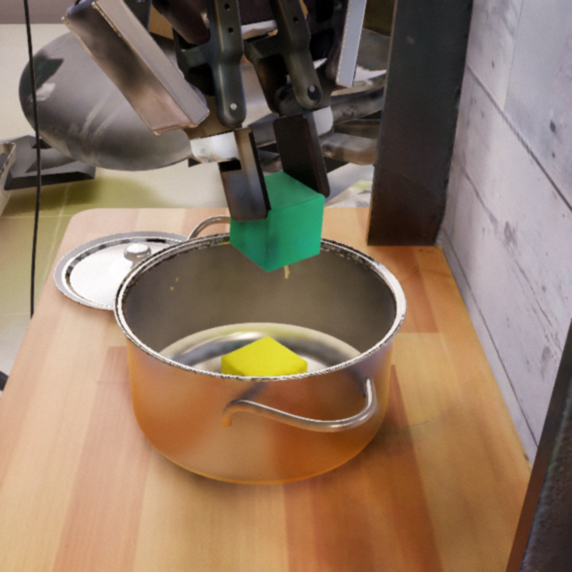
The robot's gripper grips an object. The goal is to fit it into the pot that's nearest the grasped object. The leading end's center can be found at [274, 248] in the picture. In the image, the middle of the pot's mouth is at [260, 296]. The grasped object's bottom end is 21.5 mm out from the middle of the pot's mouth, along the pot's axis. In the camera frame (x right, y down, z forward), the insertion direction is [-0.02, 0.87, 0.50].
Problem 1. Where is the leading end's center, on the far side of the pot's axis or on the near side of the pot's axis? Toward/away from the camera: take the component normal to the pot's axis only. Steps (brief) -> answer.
Leading end at [274, 248], pot at [260, 296]
Gap along the axis ≈ 21.5 mm
Pushed straight in, it lands at [273, 290]
Its miss has a component of 5.6 px to the far side
Scale that way ≈ 1.12 px/mm
Offset = 5.6 / 1.12 = 5.0 mm
Answer: Far side
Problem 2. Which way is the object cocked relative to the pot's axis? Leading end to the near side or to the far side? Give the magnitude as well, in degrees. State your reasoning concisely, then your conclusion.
Leading end at [274, 248]
20 mm back along its center line: [276, 209]
If it were straight, that would be at [274, 207]
The difference has a component of 1.3 px to the near side
At about 0.98 px/mm, that's 1.3 / 0.98 = 1.3 mm
Its upper end leans asin(1.3 / 20) = 4° that way, so its leading end points to the far side
Answer: Far side, 4°
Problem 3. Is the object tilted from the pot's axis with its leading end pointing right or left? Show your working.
Leading end at [274, 248]
20 mm back along its center line: [276, 209]
If it were straight, that would be at [274, 207]
The difference has a component of 1.9 px right
At about 2.32 px/mm, that's 1.9 / 2.32 = 0.8 mm
Its upper end leans asin(0.8 / 20) = 2° that way, so its leading end points left
Answer: Left
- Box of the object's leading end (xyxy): [228, 226, 320, 273]
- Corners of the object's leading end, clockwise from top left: [228, 243], [280, 226], [320, 254], [267, 273]
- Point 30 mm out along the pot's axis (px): [260, 236]
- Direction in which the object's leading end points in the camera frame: [-0.06, 0.83, 0.55]
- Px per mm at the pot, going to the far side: 1.1
